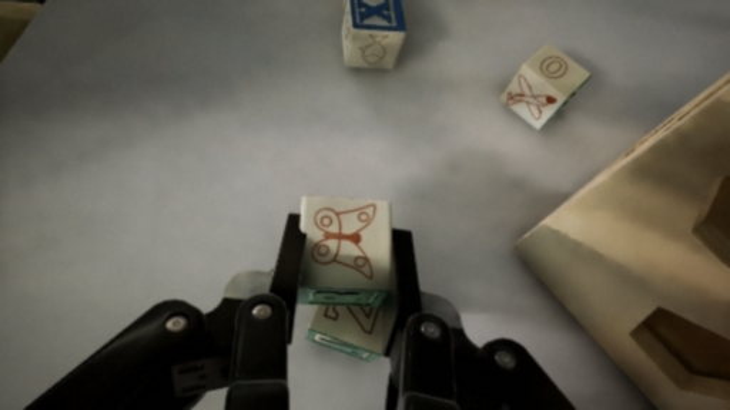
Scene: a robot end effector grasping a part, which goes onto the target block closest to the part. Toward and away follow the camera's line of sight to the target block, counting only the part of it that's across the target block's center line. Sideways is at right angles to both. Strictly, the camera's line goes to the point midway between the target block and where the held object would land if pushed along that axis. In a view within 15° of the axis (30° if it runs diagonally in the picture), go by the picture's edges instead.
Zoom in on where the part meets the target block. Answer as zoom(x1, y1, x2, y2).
zoom(200, 130, 480, 410)
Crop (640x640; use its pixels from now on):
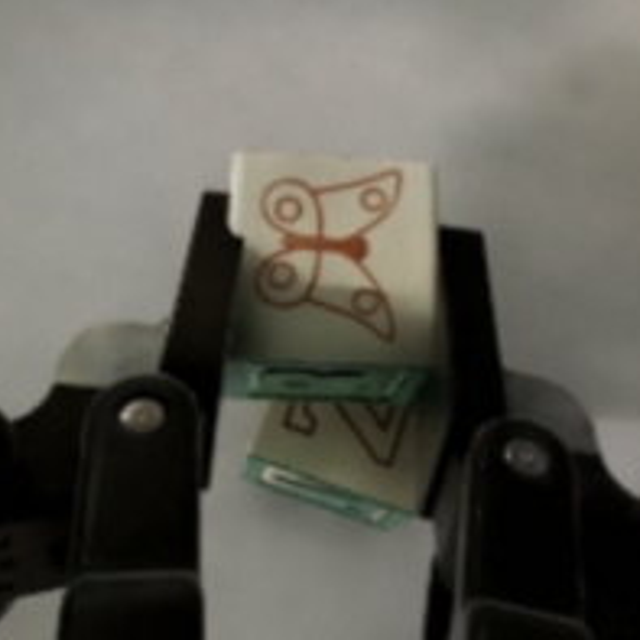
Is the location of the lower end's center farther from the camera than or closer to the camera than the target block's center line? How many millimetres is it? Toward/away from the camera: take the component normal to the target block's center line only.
Farther, 8 mm
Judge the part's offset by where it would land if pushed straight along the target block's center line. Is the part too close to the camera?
No.
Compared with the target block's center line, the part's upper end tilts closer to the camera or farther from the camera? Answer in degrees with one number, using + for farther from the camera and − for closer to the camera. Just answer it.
-2
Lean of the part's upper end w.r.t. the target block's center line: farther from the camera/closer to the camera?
Closer
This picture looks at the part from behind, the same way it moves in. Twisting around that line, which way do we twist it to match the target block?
Clockwise.
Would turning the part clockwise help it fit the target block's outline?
Yes.
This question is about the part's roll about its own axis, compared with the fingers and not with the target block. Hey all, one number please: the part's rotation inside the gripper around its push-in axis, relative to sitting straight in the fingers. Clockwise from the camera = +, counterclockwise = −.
-5°
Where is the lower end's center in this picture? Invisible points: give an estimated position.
(317, 311)
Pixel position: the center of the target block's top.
(361, 395)
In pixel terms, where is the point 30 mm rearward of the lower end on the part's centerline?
(336, 254)
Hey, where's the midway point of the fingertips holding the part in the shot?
(334, 259)
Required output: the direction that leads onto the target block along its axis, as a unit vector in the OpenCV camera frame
[-0.15, 0.43, 0.89]
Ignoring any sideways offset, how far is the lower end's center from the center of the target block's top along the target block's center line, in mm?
Can't tell exactly from nearly end-on: probably 3 to 21 mm. A side view would help.
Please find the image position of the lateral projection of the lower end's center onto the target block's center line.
(365, 387)
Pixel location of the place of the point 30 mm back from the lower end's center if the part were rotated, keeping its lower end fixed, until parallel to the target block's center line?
(337, 247)
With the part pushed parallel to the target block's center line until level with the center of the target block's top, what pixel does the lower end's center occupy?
(314, 320)
